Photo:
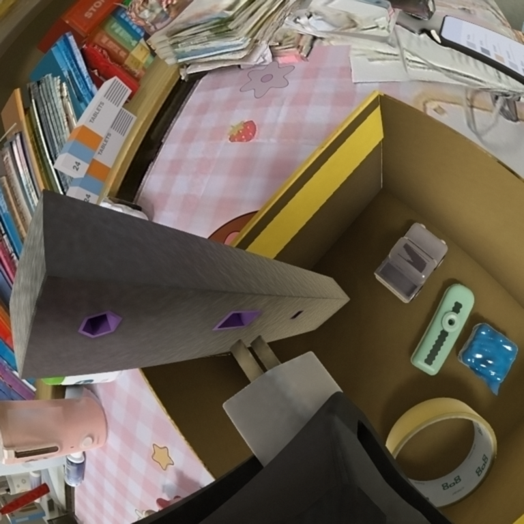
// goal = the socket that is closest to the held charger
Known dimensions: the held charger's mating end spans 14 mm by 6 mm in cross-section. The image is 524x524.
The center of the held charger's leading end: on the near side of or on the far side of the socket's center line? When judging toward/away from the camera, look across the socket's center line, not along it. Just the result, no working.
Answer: far side
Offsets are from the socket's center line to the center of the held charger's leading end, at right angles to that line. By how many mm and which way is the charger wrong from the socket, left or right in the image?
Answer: 2.3 mm left
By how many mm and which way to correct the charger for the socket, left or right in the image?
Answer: 2.3 mm right
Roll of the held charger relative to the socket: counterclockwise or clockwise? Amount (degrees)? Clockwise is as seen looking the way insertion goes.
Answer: counterclockwise, 3°
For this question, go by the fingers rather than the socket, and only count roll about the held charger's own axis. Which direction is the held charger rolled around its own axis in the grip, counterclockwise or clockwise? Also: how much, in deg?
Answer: counterclockwise, 6°
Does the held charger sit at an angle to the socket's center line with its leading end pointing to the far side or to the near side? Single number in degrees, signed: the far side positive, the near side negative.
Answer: 1
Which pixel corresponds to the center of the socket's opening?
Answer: [239, 319]
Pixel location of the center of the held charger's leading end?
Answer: [245, 341]
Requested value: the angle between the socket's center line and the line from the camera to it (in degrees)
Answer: 72°
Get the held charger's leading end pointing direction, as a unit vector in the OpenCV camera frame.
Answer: [-0.55, -0.71, 0.44]
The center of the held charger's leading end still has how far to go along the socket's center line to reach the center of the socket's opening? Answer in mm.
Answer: 5.0 mm
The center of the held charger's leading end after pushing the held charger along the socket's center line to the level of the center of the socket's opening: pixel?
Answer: [238, 330]
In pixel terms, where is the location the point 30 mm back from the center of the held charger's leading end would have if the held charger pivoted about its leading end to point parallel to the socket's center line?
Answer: [292, 409]
